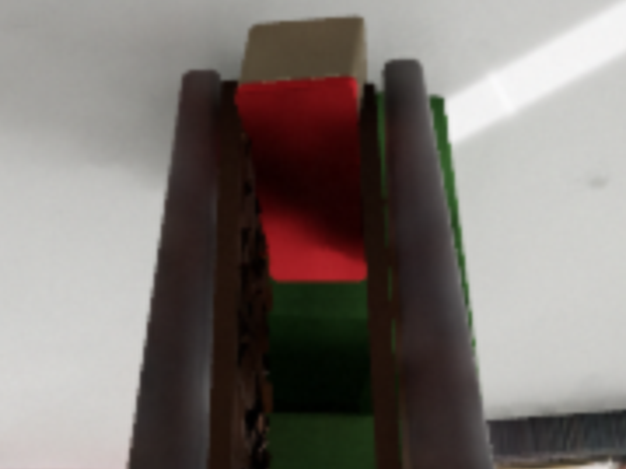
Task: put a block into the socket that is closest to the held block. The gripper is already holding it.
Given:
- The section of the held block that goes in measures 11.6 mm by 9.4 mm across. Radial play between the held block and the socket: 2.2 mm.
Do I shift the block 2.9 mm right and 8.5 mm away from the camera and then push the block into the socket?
No. That move goes the wrong way. Tilt the block's tail end 11 degrees right and 4 degrees away from the camera, pivoting on its leading end. Turn it 9 degrees counterclockwise, as seen from its tail end. Move the block 2.9 mm right and 8.5 mm toward the camera. Then guide it straight in.

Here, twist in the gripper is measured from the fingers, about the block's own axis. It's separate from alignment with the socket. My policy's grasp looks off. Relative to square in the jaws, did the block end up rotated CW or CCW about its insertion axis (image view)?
CW
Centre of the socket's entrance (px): (322, 364)
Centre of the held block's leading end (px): (322, 251)
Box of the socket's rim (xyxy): [256, 314, 390, 416]
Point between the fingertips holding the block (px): (310, 157)
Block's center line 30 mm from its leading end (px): (299, 76)
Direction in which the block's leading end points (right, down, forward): [0.05, 0.57, 0.82]
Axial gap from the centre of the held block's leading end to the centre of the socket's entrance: 10.9 mm
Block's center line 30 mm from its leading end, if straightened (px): (360, 70)
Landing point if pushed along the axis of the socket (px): (311, 303)
